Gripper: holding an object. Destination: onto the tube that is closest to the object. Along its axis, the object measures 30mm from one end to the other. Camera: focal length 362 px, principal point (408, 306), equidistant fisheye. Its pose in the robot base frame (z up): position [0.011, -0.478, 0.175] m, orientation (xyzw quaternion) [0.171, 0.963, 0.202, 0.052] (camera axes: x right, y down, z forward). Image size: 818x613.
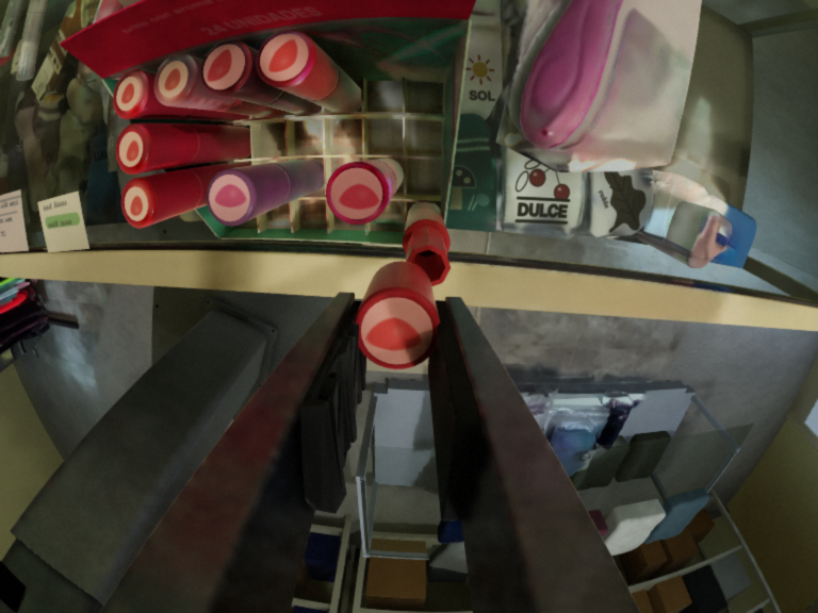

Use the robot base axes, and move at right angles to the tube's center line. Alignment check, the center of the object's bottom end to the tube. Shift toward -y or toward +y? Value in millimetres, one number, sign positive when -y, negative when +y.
+2
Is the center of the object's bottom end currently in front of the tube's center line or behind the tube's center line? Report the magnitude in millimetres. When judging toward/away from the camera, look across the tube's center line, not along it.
Behind, 5 mm
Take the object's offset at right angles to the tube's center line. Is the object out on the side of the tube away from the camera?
Yes
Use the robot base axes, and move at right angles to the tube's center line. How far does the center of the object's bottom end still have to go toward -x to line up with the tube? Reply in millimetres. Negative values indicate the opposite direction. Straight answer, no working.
+9
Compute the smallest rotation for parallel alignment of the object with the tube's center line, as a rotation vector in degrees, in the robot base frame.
[-6, 4, 0]
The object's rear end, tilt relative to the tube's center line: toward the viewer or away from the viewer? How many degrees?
Toward, 7 degrees
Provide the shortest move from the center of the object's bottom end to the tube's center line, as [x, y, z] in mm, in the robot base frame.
[-8.6, -2.1, 0.0]
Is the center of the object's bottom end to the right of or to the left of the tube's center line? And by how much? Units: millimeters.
Left, 7 mm
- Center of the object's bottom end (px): (400, 291)
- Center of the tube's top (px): (427, 267)
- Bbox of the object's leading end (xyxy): [369, 260, 432, 321]
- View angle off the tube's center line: 18 degrees
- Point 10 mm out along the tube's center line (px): (428, 278)
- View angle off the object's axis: 15 degrees
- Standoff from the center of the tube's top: 6 mm
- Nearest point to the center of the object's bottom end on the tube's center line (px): (428, 274)
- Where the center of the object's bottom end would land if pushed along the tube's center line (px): (401, 283)
